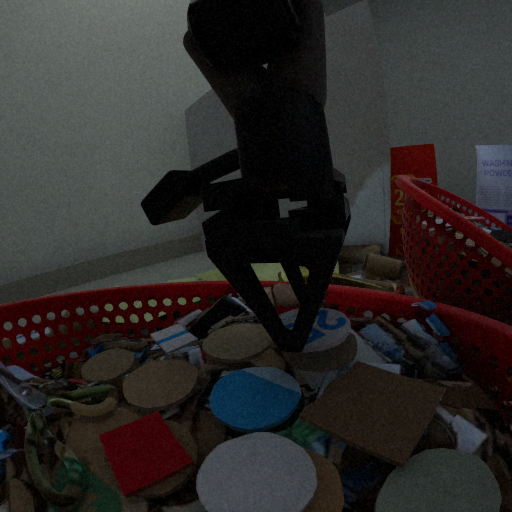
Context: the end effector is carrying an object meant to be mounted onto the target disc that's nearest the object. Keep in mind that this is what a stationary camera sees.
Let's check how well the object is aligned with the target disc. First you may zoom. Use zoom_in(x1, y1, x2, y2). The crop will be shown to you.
zoom_in(210, 260, 380, 430)
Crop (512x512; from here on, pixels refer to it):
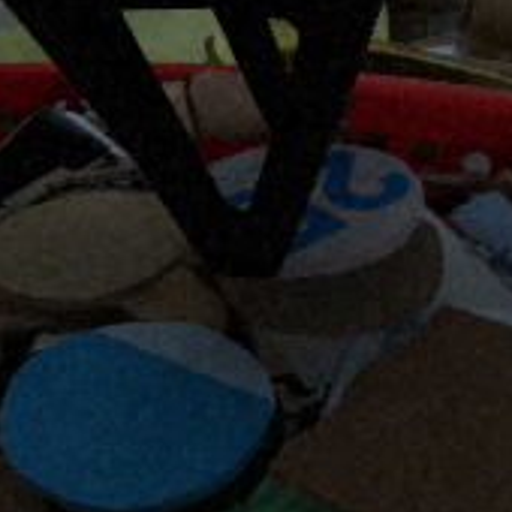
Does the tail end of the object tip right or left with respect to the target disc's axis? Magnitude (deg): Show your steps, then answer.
Lower end at (300, 208)
10 mm back along its center line: (298, 170)
If it were straight, that would be at (298, 170)
The difference has a component of 0.7 px right
At about 4.35 px/mm, that's 0.7 / 4.35 = 0.2 mm
Its tail end leans asin(0.2 / 10) = 1° that way, so its lower end points left
Final answer: right, 1°
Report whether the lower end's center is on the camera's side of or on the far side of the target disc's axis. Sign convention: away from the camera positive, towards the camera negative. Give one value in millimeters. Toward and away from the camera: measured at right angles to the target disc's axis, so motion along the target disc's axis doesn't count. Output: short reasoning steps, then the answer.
Lower end at (300, 208), target disc at (330, 254)
Gap along the axis ≈ 12.6 mm
Pushed straight on, it lands at (302, 253)
Its miss has a component of 2.7 px away from the camera
Scale that way ≈ 2.22 px/mm
Offset = 2.7 / 2.22 = 1.2 mm
Final answer: 1.2
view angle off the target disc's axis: 57°
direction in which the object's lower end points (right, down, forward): [0.11, 0.97, 0.22]
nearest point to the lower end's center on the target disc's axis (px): (328, 208)
